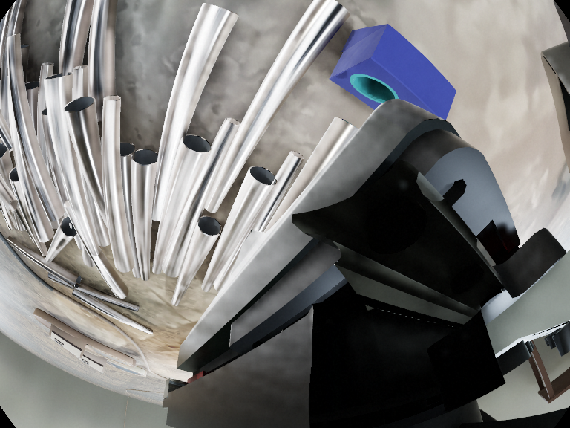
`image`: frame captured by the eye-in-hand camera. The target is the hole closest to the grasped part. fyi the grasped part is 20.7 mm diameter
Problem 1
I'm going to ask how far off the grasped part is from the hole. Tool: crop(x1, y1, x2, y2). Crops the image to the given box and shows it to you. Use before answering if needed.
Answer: crop(300, 60, 430, 190)
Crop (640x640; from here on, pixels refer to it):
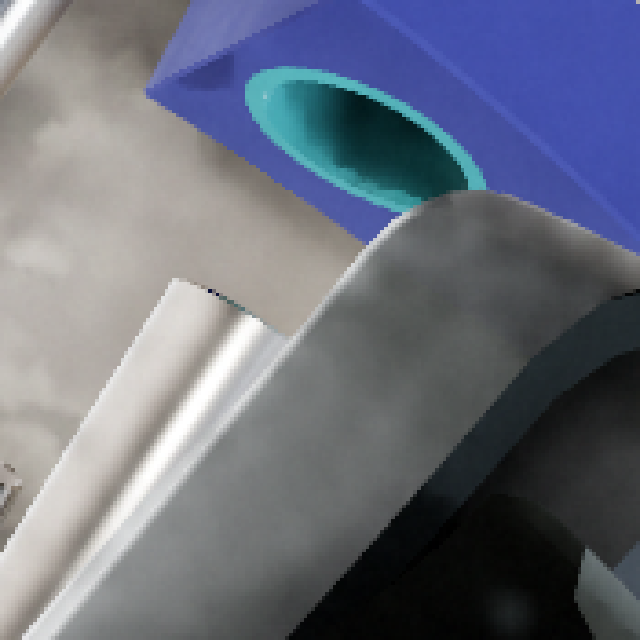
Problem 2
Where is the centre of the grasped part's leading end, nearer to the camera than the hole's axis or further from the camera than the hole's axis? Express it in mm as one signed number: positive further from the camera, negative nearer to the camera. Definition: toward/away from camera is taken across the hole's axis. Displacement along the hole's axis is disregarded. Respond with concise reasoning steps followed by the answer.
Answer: Leading end at (265, 339), hole at (365, 147)
Gap along the axis ≈ 23.5 mm
Pushed straight in, it lands at (361, 143)
Its miss has a component of 2.0 px nearer to the camera
Scale that way ≈ 3.9 px/mm
Offset = 2.0 / 3.9 = 0.5 mm
Final answer: -0.5
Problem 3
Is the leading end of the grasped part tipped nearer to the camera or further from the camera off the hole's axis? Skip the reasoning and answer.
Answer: Nearer
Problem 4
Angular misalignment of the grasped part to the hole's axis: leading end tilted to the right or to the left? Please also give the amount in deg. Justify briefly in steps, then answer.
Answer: Leading end at (265, 339)
10 mm back along its center line: (208, 422)
If it were straight, that would be at (220, 428)
The difference has a component of 13.6 px to the left
At about 10.45 px/mm, that's 13.6 / 10.45 = 1.3 mm
Its tail end leans asin(1.3 / 10) = 7° that way, so its leading end points to the right
Final answer: Right, 7 deg
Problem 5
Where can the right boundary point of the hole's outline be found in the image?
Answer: (465, 201)
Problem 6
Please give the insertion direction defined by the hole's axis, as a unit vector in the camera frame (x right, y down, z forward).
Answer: [0.44, -0.87, -0.21]
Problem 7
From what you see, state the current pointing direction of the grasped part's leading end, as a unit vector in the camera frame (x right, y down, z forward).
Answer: [0.53, -0.78, -0.32]
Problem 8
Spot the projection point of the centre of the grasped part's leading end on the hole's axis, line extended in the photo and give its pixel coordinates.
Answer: (269, 342)
